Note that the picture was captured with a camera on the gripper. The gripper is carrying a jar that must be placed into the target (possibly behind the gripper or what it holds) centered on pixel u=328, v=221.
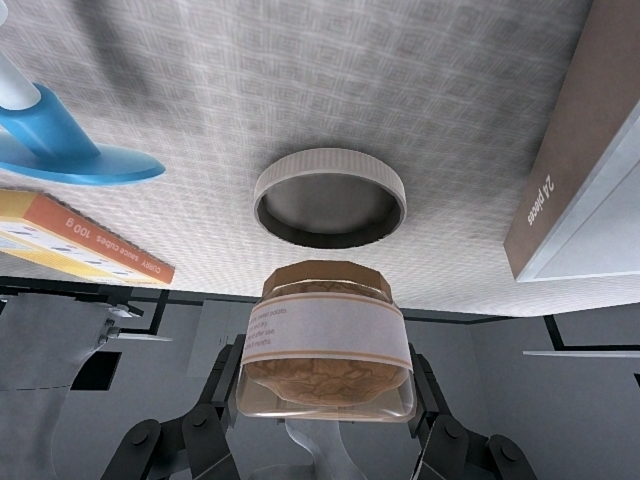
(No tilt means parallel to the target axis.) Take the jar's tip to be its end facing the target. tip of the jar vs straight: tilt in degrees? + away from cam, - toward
+10.5°
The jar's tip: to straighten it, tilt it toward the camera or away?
Toward, by 10.5°.
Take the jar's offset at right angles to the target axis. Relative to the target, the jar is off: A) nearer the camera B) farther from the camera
B
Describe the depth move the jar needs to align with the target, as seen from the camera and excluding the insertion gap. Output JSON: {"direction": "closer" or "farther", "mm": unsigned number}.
{"direction": "closer", "mm": 31.3}
